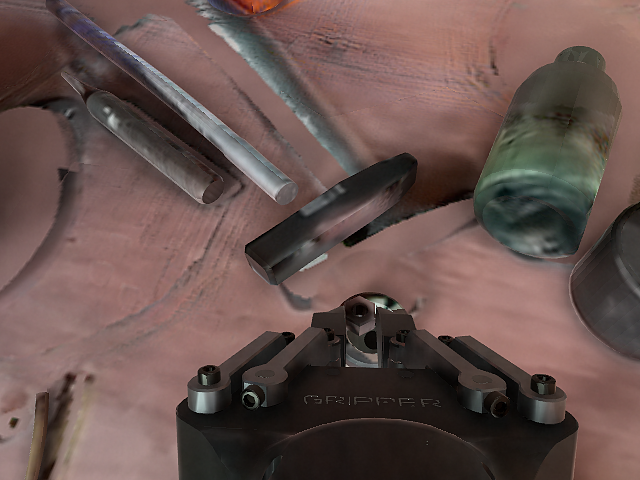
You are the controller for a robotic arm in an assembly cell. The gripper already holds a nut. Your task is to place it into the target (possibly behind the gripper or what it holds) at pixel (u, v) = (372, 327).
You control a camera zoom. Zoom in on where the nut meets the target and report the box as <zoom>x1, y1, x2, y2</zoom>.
<zoom>280, 260, 420, 400</zoom>
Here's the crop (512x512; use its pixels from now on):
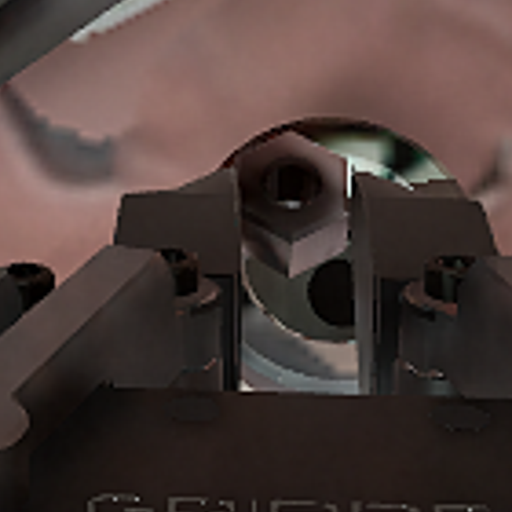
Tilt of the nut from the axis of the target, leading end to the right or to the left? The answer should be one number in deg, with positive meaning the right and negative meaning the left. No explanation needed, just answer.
+1
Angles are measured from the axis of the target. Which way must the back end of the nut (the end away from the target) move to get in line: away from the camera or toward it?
Toward it
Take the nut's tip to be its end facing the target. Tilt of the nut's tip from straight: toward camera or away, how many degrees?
Toward, 8°
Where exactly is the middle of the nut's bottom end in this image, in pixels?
(288, 223)
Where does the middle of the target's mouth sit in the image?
(336, 247)
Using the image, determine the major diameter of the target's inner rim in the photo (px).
200
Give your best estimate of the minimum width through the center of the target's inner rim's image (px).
184
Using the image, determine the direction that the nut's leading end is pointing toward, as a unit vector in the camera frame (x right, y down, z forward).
[0.03, 0.63, 0.78]
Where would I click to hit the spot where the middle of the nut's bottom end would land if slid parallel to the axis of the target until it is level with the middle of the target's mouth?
(287, 242)
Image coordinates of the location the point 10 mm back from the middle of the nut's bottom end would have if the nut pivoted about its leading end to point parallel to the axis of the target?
(291, 192)
